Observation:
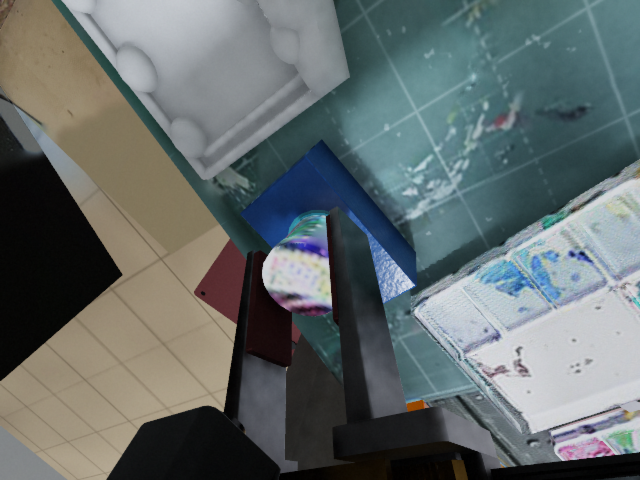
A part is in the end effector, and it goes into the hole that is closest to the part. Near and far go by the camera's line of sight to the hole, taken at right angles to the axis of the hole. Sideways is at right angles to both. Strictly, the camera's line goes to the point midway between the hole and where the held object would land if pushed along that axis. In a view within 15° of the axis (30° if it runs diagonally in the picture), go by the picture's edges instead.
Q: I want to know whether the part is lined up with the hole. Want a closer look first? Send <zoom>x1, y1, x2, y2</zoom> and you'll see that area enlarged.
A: <zoom>230, 130, 420, 320</zoom>
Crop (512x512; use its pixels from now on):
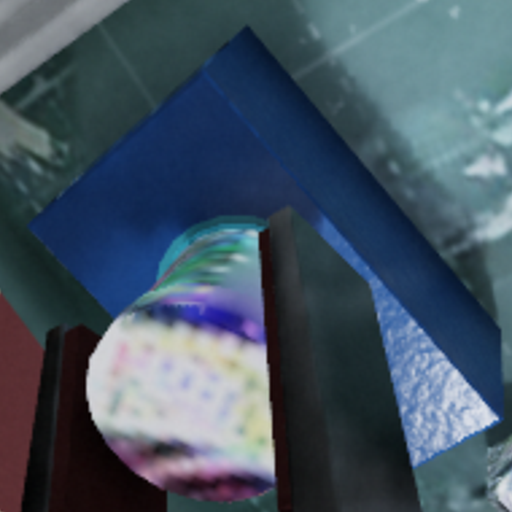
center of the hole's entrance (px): (245, 301)
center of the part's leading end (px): (247, 305)
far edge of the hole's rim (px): (216, 365)
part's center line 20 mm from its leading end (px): (216, 370)
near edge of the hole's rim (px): (277, 231)
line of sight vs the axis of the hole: 30.6°
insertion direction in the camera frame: [0.22, -0.46, 0.86]
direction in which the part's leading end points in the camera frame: [0.23, -0.47, 0.85]
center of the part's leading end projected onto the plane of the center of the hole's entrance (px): (268, 259)
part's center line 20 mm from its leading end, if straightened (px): (218, 368)
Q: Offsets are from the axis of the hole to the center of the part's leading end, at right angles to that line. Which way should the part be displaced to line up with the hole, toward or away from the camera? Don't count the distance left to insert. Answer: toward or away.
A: away
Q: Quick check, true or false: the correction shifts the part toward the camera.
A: False
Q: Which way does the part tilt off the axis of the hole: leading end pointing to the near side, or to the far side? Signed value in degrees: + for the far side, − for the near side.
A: -1.0
